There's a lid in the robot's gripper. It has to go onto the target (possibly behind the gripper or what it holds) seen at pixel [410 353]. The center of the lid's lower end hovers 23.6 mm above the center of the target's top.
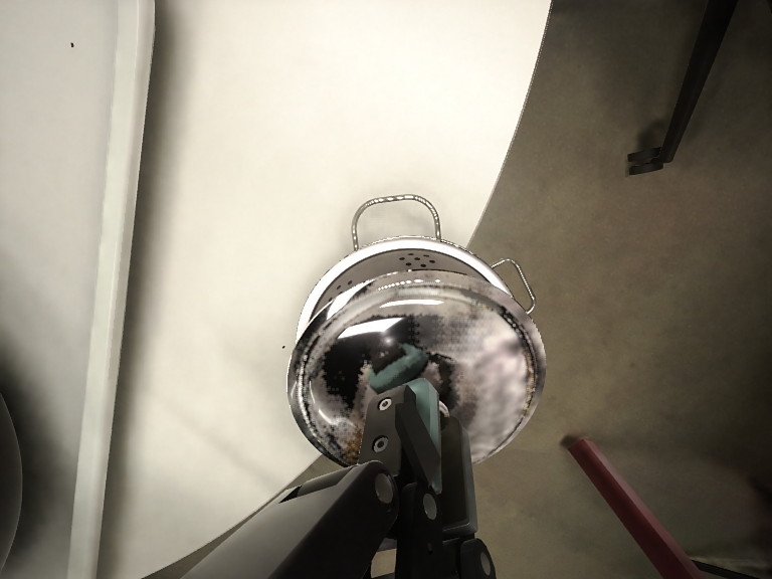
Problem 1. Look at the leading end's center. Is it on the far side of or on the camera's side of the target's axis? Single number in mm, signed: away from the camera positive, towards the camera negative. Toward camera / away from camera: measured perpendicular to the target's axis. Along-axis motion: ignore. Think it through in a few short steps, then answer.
Leading end at [417, 387], target at [410, 353]
Gap along the axis ≈ 23.6 mm
Pushed straight on, it lands at [414, 363]
Its miss has a component of 10.0 px away from the camera
Scale that way ≈ 2.16 px/mm
Offset = 10.0 / 2.16 = 4.6 mm
So: +4.6

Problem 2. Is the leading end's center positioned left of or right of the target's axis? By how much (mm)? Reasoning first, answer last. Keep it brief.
Leading end at [417, 387], target at [410, 353]
Gap along the axis ≈ 23.6 mm
Pushed straight on, it lands at [414, 363]
Its miss has a component of 3.5 px right
Scale that way ≈ 2.3 px/mm
Offset = 3.5 / 2.3 = 1.5 mm
So: Right, 1.5 mm

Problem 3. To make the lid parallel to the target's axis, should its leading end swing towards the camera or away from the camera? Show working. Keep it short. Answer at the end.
Leading end at [417, 387]
10 mm back along its center line: [421, 405]
If it were straight, that would be at [419, 400]
The difference has a component of 5.9 px away from the camera
At about 2.59 px/mm, that's 5.9 / 2.59 = 2.3 mm
Its rear end leans asin(2.3 / 10) = 13° that way, so its leading end points towards the camera
So: Away

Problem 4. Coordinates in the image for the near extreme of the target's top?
[396, 237]

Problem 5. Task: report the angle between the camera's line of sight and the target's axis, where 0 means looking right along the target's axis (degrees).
22°

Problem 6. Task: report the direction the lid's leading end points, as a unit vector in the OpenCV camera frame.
[-0.06, -0.42, 0.91]

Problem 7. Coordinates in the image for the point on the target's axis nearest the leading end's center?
[412, 376]

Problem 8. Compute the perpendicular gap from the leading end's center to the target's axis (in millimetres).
4.9 mm
